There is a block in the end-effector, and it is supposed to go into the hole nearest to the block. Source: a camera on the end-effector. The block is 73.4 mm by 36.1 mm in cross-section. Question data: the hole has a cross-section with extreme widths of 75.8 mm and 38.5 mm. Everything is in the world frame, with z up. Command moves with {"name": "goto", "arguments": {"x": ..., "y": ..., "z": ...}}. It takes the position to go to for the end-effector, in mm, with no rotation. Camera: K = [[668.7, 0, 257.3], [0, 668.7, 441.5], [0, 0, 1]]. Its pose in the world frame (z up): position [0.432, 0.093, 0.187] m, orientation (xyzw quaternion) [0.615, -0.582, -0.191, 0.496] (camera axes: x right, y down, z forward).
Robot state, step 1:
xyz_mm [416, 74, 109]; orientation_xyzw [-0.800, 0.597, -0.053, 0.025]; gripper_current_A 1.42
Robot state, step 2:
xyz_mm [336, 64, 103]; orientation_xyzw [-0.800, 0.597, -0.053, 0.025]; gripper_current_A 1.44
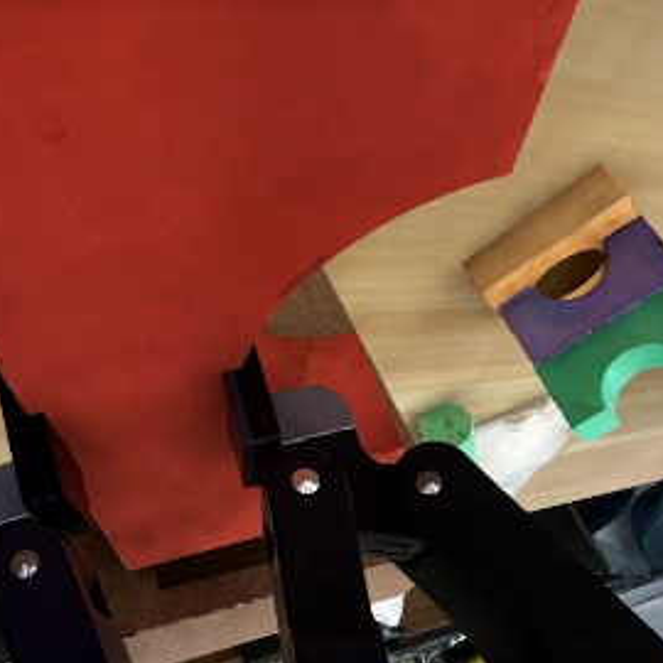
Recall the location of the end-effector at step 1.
[416, 74, 109]

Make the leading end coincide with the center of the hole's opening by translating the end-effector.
{"name": "goto", "arguments": {"x": 323, "y": 55, "z": 106}}

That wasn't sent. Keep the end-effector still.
{"name": "goto", "arguments": {"x": 336, "y": 64, "z": 103}}
